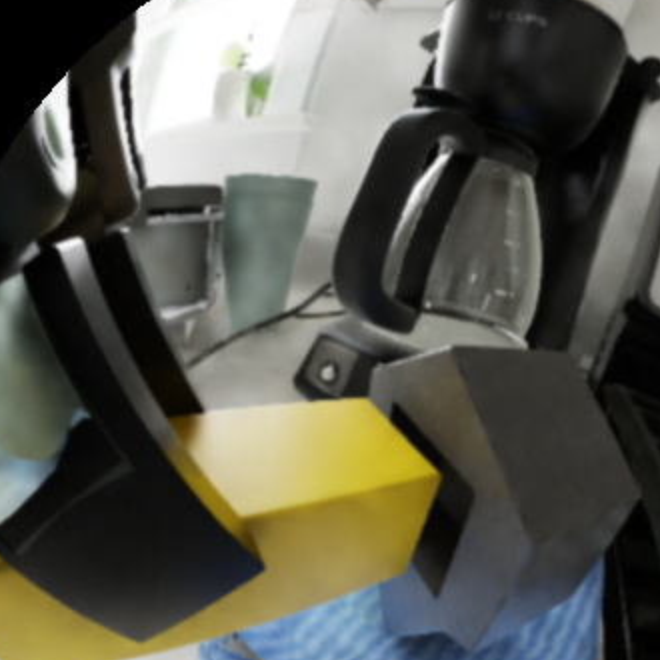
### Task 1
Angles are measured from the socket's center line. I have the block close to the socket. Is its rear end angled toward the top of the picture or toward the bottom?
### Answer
Bottom
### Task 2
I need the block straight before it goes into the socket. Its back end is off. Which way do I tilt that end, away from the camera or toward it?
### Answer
Away from the camera.
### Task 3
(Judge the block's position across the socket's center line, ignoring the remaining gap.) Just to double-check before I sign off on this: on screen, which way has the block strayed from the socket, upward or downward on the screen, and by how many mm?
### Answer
Upward, 4.5 mm
